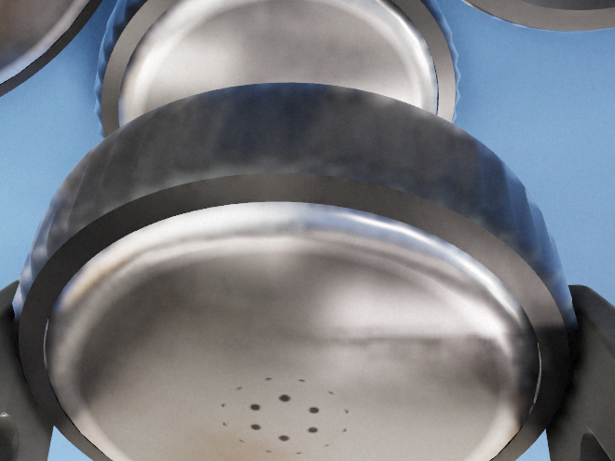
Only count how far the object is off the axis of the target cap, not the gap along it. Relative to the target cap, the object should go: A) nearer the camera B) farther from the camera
B
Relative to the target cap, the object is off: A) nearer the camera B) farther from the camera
A
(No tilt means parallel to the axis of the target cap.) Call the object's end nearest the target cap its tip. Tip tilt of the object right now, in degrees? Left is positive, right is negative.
-6°
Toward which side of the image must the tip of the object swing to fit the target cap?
Left
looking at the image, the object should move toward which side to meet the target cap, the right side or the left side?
the right side
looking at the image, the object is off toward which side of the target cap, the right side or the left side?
the left side
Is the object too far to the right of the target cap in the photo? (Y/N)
N
